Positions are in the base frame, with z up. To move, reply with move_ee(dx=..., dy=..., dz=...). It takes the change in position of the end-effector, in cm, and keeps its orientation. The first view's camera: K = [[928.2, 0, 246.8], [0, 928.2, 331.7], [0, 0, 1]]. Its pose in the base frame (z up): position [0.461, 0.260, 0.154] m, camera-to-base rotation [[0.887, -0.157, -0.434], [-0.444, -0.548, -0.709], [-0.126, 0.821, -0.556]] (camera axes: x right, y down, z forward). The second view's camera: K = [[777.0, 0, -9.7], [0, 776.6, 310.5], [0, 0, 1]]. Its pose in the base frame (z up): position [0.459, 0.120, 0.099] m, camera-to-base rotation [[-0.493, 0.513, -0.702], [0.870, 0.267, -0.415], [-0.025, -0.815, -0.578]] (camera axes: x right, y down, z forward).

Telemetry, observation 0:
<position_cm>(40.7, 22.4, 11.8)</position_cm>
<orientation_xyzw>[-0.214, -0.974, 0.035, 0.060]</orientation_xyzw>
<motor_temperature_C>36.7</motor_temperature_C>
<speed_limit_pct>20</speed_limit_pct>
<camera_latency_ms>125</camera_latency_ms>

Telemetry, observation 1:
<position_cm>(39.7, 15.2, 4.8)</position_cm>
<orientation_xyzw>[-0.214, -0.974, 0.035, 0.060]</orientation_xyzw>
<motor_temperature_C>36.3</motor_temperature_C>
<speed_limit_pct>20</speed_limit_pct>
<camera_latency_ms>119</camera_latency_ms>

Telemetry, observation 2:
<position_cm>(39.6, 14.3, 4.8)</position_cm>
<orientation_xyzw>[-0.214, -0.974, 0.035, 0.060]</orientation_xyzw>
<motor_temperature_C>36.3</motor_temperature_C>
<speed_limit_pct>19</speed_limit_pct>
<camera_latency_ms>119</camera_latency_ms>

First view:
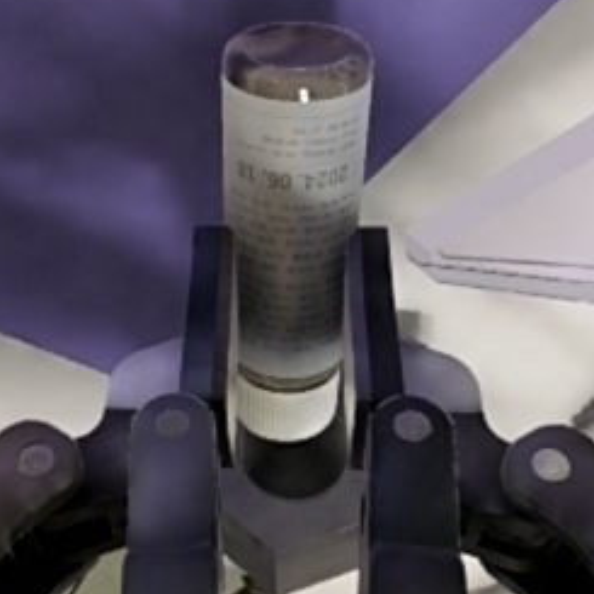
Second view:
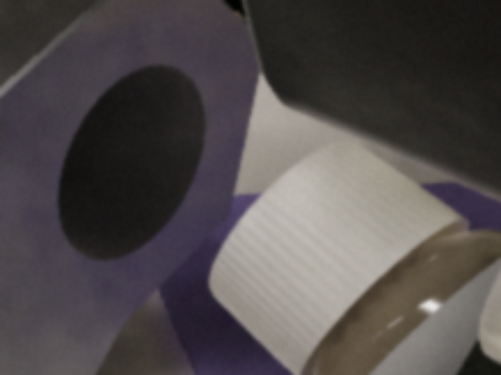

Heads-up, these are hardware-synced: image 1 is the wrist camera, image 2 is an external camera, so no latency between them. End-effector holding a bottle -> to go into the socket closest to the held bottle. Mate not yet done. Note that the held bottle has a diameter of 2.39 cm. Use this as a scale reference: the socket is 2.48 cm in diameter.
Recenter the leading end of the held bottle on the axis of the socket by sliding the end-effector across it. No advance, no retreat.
move_ee(dx=0.2, dy=-0.1, dz=0.0)

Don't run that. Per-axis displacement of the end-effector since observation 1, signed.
(-0.1, -0.9, 0.0)

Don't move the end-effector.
move_ee(dx=0.0, dy=0.0, dz=0.0)
